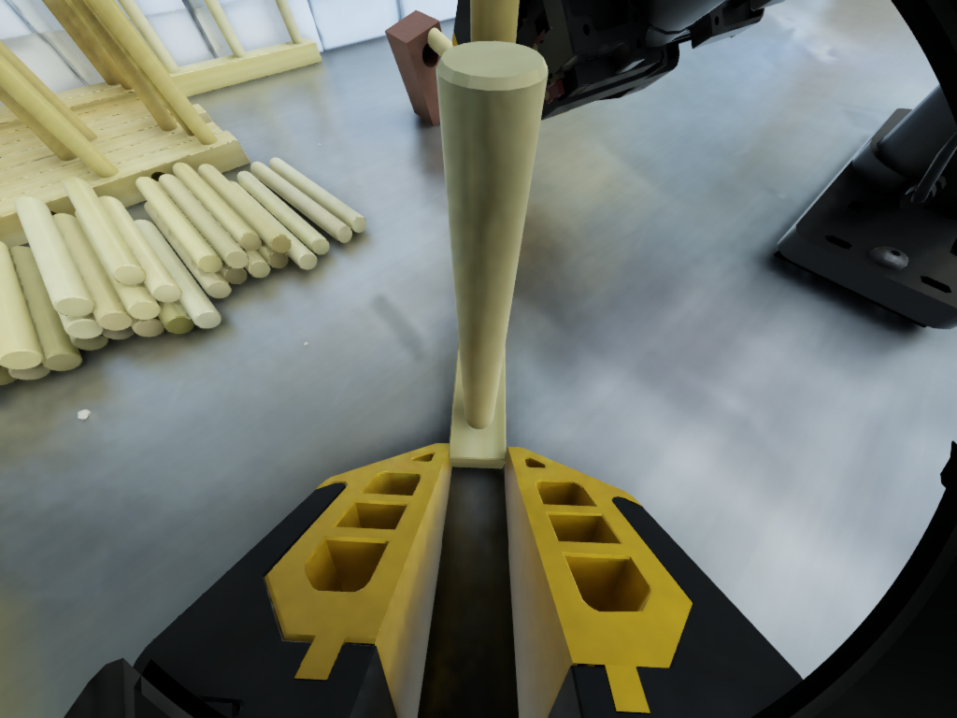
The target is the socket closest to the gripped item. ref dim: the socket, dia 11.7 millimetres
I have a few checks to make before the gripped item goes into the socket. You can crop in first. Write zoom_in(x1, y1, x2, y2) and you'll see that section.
zoom_in(390, 0, 490, 100)
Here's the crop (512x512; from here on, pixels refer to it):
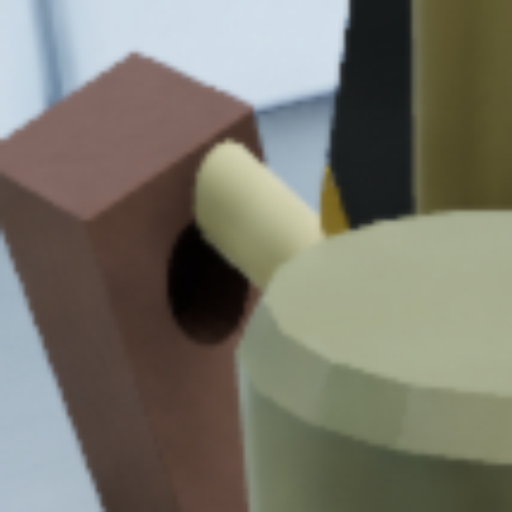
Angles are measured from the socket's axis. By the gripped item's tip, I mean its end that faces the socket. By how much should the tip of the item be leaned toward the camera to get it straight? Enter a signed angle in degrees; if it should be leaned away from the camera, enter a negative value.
-5°
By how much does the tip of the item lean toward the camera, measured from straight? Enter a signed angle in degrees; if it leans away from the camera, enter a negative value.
5°
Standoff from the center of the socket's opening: 5.1 mm
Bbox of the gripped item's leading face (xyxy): [191, 139, 256, 245]
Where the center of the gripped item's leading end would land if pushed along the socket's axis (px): (203,182)
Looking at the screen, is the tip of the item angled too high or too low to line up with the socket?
Too high
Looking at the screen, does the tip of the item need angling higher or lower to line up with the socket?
Lower
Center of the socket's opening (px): (208,283)
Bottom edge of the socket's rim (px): (196,344)
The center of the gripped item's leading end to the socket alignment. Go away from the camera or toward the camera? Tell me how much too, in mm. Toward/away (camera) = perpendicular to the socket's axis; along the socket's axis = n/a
Away, 3.3 mm
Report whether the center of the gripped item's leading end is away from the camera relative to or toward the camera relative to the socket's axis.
Toward
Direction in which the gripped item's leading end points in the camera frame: [-0.58, -0.77, 0.26]
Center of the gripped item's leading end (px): (224,193)
